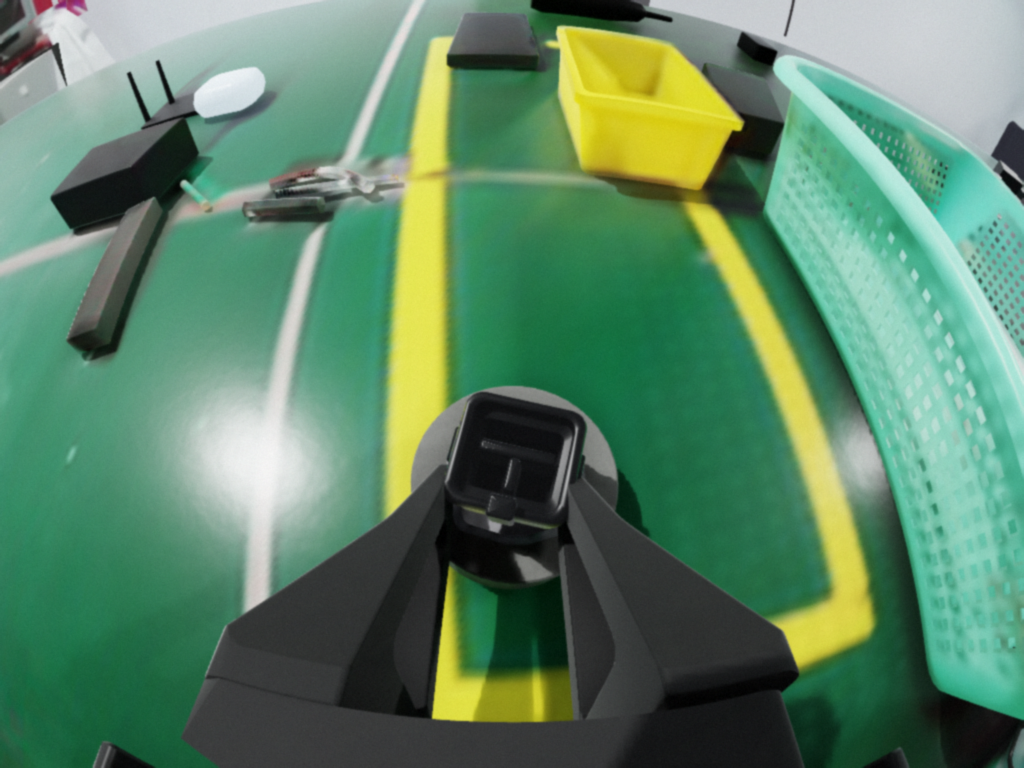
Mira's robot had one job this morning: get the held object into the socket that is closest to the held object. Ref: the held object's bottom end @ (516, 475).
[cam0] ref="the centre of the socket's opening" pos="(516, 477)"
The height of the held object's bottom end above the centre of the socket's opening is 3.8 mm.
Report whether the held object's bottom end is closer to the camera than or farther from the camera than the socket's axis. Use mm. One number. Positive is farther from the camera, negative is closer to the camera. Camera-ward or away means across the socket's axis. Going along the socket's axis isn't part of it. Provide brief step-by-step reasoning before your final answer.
Lower end at (516, 475), socket at (516, 477)
Gap along the axis ≈ 3.8 mm
Pushed straight in, it lands at (515, 479)
Its miss has a component of 2.3 px closer to the camera
Scale that way ≈ 3.26 px/mm
Offset = 2.3 / 3.26 = 0.7 mm
Answer: -0.7
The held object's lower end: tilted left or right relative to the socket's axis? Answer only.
right
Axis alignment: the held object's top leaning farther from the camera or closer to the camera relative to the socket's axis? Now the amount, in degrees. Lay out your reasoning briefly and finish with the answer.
Lower end at (516, 475)
20 mm back along its center line: (515, 459)
If it were straight, that would be at (523, 450)
The difference has a component of 9.9 px closer to the camera
At about 3.87 px/mm, that's 9.9 / 3.87 = 2.6 mm
Its top leans asin(2.6 / 20) = 7° that way, so its lower end points farther from the camera
Answer: closer, 7 degrees
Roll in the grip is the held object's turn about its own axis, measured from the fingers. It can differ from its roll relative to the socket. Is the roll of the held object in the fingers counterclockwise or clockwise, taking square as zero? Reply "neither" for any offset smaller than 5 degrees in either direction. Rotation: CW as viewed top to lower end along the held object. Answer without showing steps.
clockwise
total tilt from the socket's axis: 8 degrees
